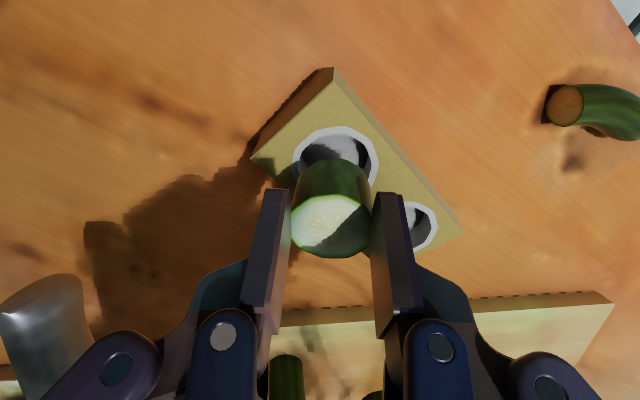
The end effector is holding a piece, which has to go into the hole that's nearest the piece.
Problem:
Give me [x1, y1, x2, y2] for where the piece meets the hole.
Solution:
[240, 70, 400, 230]
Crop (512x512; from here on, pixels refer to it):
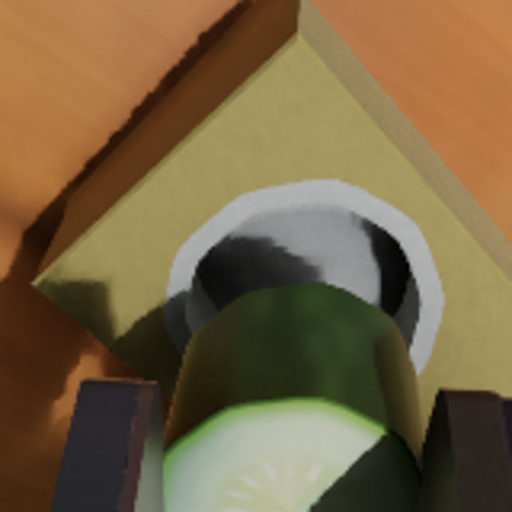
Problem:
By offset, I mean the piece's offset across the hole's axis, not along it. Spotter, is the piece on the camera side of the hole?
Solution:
No
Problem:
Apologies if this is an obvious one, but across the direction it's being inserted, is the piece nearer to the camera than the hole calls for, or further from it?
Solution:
further
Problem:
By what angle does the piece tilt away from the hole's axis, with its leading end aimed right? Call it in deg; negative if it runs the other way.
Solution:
1
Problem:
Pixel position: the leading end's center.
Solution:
(298, 388)
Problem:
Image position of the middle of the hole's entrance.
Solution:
(303, 312)
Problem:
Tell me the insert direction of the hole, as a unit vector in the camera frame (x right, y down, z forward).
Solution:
[0.06, -0.62, 0.78]
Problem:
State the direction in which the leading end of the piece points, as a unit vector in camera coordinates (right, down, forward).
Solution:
[0.08, -0.61, 0.79]
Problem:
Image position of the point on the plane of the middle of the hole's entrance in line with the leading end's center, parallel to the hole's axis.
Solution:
(300, 328)
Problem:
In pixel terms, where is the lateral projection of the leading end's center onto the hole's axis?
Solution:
(301, 371)
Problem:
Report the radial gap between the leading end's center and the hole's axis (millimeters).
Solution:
2.7
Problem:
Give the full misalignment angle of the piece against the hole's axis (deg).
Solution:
1
